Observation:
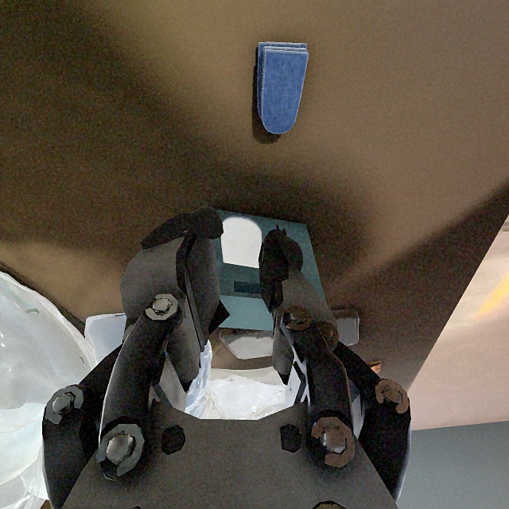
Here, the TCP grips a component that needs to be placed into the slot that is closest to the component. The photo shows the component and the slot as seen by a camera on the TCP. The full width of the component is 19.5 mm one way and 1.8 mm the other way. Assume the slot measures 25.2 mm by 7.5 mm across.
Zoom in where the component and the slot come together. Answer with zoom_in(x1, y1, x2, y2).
zoom_in(130, 170, 280, 320)
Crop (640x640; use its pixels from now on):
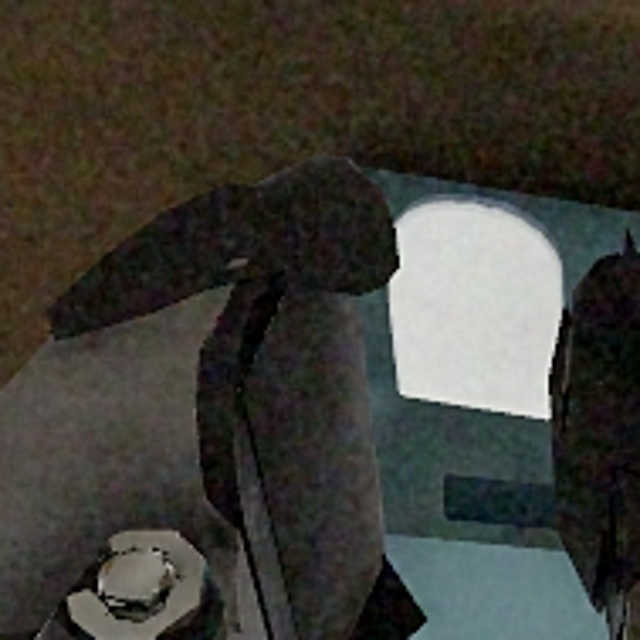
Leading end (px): [479, 402]
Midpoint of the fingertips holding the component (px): [476, 309]
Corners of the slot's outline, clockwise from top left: [443, 473], [615, 492], [621, 536], [444, 518]
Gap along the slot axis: 24.5 mm
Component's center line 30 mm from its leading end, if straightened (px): [545, 220]
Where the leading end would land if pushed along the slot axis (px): [438, 516]

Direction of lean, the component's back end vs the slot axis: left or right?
Left

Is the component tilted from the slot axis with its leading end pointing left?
No

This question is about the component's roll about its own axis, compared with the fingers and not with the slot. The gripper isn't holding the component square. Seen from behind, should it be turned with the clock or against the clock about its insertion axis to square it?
It should be turned against the clock.

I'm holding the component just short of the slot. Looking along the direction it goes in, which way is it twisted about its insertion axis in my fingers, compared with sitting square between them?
Clockwise

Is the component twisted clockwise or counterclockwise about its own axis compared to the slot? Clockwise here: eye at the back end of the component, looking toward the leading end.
Clockwise

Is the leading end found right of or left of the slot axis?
Left

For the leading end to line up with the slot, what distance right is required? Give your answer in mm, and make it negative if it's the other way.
+11.3

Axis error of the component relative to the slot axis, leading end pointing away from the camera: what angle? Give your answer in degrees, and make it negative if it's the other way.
+13

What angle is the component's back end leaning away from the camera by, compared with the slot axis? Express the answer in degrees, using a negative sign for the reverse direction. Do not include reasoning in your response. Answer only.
-13

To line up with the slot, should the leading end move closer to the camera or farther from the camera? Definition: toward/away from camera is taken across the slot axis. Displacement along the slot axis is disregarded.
Farther

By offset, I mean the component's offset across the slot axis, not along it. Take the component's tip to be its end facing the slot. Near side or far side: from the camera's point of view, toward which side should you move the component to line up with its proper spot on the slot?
Far side
